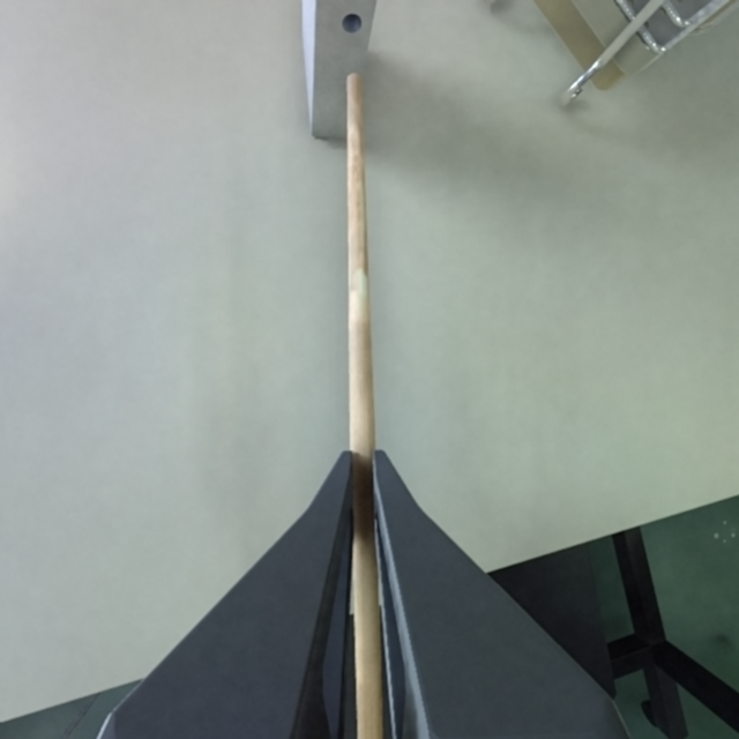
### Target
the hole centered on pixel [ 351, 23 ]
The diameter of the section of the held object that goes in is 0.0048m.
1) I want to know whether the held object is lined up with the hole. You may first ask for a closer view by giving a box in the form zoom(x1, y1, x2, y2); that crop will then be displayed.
zoom(260, 0, 470, 210)
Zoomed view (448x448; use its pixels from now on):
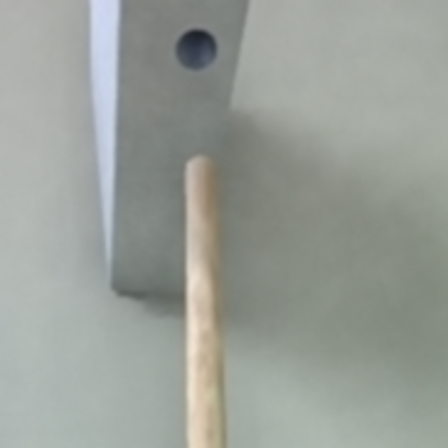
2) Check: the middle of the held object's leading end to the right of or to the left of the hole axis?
Left
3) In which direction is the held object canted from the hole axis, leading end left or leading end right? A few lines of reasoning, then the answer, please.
Leading end at [201, 167]
30 mm back along its center line: [206, 375]
If it were straight, that would be at [219, 373]
The difference has a component of 13.5 px left
At about 7.0 px/mm, that's 13.5 / 7.0 = 1.9 mm
Its rear end leans asin(1.9 / 30) = 4° that way, so its leading end points right
So: Right
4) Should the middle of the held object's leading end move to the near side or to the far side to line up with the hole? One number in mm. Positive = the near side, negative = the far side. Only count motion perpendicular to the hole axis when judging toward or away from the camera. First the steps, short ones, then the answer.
Leading end at [201, 167], hole at [196, 50]
Gap along the axis ≈ 8.2 mm
Pushed straight in, it lands at [196, 111]
Its miss has a component of 60.5 px to the far side
Scale that way ≈ 6.82 px/mm
Offset = 60.5 / 6.82 = 8.9 mm
So: 8.9
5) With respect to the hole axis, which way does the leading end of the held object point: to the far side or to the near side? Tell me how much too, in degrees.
Near side, 1°
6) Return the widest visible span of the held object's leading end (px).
30 px
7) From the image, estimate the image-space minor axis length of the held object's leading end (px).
24 px
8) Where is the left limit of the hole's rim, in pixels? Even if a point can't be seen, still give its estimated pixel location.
[175, 52]
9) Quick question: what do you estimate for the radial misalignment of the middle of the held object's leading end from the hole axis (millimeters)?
8.9 mm
